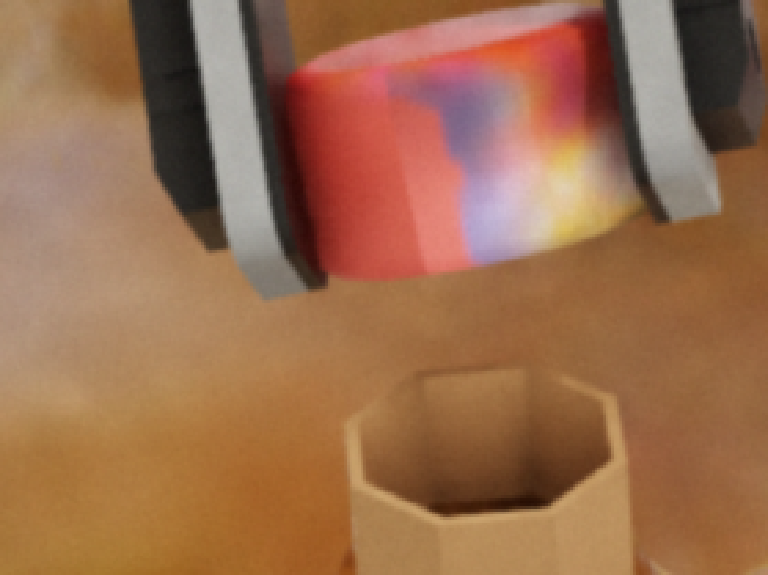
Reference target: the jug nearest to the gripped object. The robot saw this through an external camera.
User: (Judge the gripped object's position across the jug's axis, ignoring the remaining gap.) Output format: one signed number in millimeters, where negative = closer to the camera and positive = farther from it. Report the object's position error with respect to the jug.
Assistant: 23.9

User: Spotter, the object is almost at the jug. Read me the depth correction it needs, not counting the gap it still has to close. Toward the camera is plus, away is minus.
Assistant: +23.9 mm

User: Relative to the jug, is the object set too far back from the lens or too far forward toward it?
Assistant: Too far back from the lens, 23.9 mm.

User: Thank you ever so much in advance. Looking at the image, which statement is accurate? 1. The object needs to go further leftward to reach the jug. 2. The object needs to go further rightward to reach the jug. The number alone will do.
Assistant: 1

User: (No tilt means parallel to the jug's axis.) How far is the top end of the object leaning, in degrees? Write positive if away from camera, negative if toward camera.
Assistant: +25°

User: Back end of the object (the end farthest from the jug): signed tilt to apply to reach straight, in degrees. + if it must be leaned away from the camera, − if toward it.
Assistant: -25°

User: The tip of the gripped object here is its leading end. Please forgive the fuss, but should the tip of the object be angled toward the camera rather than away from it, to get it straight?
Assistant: No

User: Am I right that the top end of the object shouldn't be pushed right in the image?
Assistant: No

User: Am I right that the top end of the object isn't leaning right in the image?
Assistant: Yes
